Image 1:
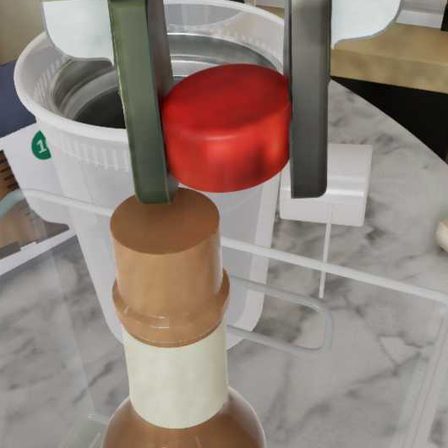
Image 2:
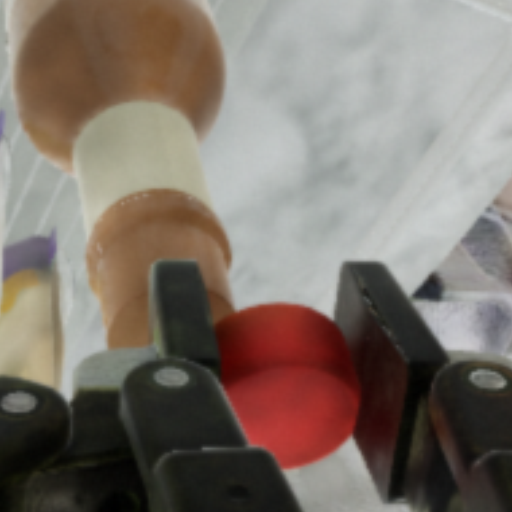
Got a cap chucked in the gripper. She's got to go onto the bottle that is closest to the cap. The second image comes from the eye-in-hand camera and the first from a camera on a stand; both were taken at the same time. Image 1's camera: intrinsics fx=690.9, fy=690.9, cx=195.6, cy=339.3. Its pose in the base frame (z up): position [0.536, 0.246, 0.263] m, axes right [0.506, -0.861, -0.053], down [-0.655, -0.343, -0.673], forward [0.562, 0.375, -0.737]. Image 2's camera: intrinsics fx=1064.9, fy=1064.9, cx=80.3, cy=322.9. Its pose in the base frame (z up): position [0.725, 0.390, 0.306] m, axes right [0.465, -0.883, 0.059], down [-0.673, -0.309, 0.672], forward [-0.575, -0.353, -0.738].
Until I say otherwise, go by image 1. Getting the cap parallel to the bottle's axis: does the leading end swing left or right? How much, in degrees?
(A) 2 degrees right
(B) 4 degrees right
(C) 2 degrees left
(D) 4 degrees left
D

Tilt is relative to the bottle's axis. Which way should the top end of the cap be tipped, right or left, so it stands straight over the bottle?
It should be tipped right.

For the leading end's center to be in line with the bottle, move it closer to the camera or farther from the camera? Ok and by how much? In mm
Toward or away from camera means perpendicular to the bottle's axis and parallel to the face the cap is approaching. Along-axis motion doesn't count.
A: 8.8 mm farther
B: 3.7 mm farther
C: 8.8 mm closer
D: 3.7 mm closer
D

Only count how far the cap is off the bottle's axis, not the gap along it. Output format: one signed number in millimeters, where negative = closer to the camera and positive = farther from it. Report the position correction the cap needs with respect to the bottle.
-3.7

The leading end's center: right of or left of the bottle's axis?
Right

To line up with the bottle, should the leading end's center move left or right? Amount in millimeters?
Left, 13.7 mm
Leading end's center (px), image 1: (229, 153)
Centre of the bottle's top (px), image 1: (164, 218)
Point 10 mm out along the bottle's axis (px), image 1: (159, 176)
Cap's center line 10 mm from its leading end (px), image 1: (224, 106)
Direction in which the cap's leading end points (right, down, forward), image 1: [0.12, 0.66, 0.74]
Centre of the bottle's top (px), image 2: (172, 336)
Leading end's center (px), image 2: (268, 361)
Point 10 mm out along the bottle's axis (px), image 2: (180, 379)
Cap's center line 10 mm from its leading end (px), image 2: (276, 408)
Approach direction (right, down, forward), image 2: [-0.06, -0.67, 0.74]
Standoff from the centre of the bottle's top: 11.7 mm
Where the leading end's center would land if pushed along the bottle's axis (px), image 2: (254, 312)
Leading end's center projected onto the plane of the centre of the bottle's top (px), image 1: (230, 203)

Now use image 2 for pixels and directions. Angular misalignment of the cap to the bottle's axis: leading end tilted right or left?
Right

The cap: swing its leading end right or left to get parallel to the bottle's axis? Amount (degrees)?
Left, 4 degrees
